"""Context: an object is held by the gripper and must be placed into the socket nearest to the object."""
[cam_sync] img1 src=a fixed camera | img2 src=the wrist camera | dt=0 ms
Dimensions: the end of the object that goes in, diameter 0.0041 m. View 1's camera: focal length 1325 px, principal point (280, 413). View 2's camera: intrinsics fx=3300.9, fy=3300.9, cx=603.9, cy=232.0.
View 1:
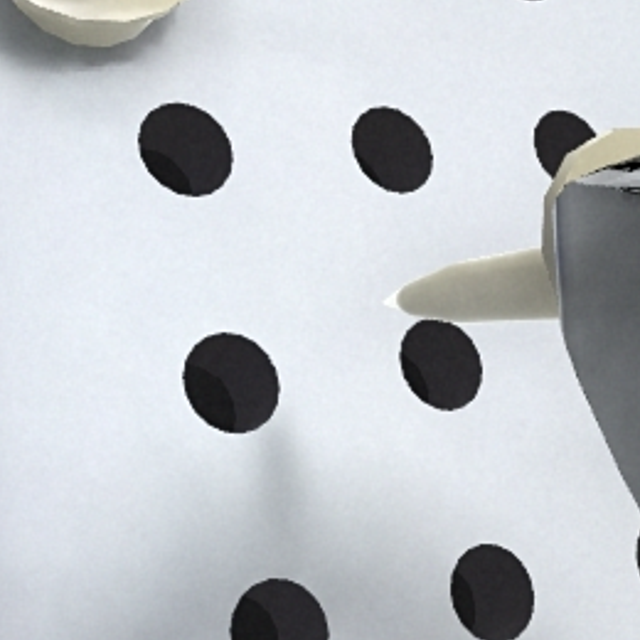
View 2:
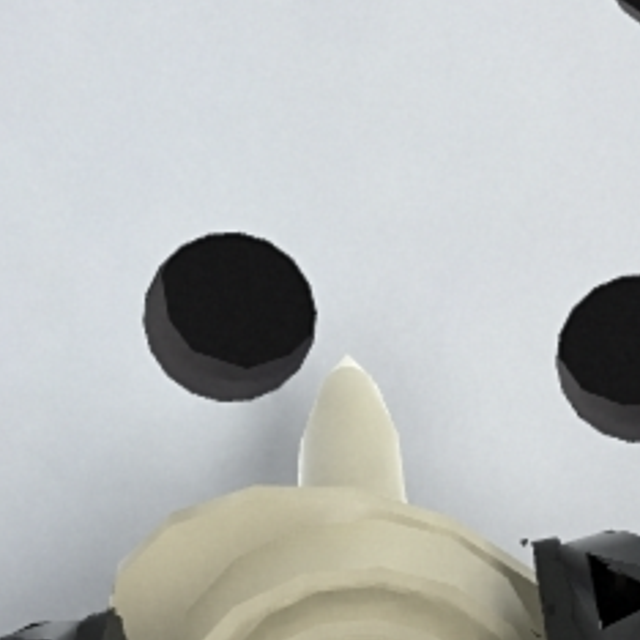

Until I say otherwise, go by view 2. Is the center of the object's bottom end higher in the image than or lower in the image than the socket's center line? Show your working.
Leading end at (346, 353), socket at (230, 317)
Gap along the axis ≈ 17.3 mm
Pushed straight in, it lands at (359, 299)
Its miss has a component of 17.0 px toward the top of the picture
Scale that way ≈ 16.67 px/mm
Offset = 17.0 / 16.67 = 1.0 mm
Answer: Higher
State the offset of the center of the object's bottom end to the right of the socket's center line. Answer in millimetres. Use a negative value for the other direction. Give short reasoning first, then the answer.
Leading end at (346, 353), socket at (230, 317)
Gap along the axis ≈ 17.3 mm
Pushed straight in, it lands at (359, 299)
Its miss has a component of 130.0 px to the right
Scale that way ≈ 16.96 px/mm
Offset = 130.0 / 16.96 = 7.7 mm
Answer: 7.7
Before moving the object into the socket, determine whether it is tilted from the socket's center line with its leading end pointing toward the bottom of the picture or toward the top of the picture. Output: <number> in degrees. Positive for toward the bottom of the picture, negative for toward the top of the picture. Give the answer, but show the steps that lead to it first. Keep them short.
Leading end at (346, 353)
20 mm back along its center line: (352, 534)
If it were straight, that would be at (328, 430)
The difference has a component of 107.4 px toward the bottom of the picture
At about 20.28 px/mm, that's 107.4 / 20.28 = 5.3 mm
Its rear end leans asin(5.3 / 20) = 15° that way, so its leading end points toward the top of the picture
Answer: -15
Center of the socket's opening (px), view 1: (232, 382)
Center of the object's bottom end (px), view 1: (381, 302)
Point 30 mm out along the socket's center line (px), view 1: (384, 277)
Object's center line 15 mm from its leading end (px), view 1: (494, 289)
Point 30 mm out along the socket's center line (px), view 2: (182, 421)
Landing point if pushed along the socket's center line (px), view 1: (296, 358)
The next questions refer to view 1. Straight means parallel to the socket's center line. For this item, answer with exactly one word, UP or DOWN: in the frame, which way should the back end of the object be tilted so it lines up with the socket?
UP
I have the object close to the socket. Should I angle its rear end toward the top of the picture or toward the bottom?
Top
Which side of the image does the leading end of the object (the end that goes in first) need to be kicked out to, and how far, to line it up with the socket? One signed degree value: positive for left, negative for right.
-8°
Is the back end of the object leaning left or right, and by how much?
Right, 8°
